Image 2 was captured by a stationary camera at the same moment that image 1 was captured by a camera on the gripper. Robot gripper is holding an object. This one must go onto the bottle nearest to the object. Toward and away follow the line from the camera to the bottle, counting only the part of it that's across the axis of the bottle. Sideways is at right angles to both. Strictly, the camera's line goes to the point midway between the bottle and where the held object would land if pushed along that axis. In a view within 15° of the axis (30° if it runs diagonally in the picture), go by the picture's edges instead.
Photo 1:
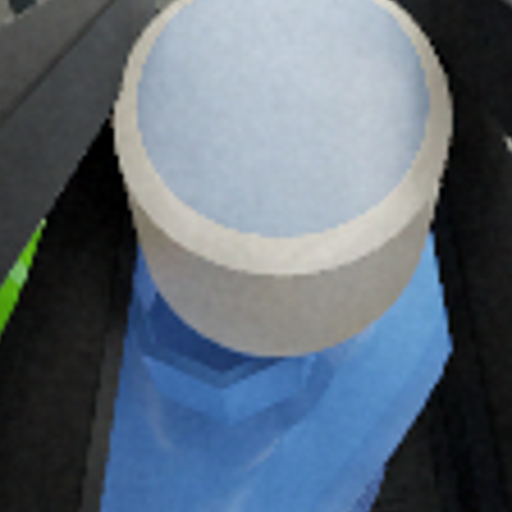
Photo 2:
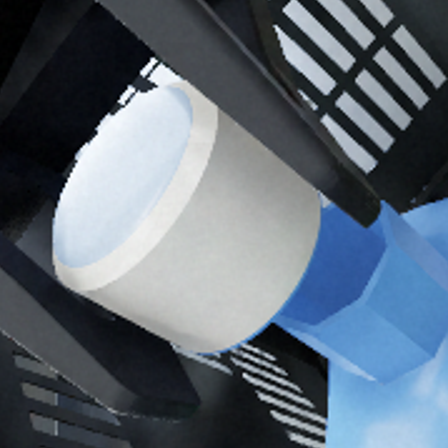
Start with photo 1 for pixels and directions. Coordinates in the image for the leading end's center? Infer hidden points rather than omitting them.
(283, 200)

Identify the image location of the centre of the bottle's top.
(225, 264)

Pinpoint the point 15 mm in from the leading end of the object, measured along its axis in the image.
(283, 127)

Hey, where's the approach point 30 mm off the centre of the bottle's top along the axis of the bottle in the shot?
(208, 153)

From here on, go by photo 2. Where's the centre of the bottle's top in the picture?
(328, 261)

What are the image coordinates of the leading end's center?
(237, 253)

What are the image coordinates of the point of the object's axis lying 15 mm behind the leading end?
(156, 199)

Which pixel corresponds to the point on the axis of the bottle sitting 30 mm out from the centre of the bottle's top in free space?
(178, 146)

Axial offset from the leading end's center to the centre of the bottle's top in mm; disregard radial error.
14 mm

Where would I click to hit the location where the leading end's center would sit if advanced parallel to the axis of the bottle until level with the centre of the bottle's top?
(303, 300)

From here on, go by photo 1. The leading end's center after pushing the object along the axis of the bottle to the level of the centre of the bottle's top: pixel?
(284, 246)

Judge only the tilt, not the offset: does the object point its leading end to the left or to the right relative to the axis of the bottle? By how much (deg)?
1 degree left

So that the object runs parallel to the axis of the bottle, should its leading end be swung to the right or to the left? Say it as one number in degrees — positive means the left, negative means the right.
-1

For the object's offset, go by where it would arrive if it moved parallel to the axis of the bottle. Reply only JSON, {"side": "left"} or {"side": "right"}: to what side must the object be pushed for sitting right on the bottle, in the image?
{"side": "left"}

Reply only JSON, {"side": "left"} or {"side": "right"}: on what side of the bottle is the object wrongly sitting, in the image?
{"side": "right"}

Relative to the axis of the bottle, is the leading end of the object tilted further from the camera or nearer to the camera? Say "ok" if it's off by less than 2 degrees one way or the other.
nearer

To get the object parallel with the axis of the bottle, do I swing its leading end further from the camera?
yes
